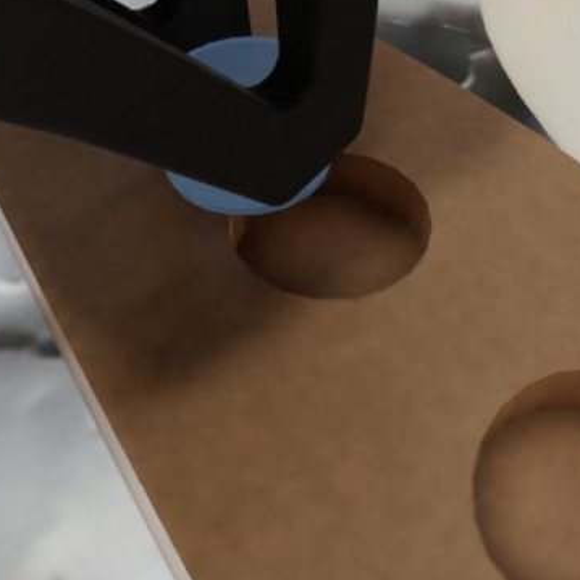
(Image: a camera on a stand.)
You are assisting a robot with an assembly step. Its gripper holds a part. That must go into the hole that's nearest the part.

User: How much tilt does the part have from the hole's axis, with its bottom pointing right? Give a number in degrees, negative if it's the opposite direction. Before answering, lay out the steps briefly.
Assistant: Bottom at [249, 158]
10 mm back along its center line: [243, 95]
If it were straight, that would be at [244, 95]
The difference has a component of 0.9 px left
At about 7.91 px/mm, that's 0.9 / 7.91 = 0.1 mm
Its upper end leans asin(0.1 / 10) = 1° that way, so its bottom points right
So: 1
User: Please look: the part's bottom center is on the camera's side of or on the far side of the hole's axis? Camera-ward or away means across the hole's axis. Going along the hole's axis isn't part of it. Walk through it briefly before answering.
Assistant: Bottom at [249, 158], hole at [330, 217]
Gap along the axis ≈ 0.9 mm
Pushed straight in, it lands at [249, 163]
Its miss has a component of 56.9 px away from the camera
Scale that way ≈ 5.32 px/mm
Offset = 56.9 / 5.32 = 10.7 mm
So: far side
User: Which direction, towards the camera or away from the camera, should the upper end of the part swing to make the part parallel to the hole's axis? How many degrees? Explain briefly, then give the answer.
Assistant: If it were straight, the part would be seen about 51° from end-on
It's seen about 52° from end-on
Its upper end leans 52 - 51 = 1° away from the camera, so its bottom points towards the camera
So: towards, 1 degree
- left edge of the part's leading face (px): [165, 161]
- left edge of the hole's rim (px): [228, 220]
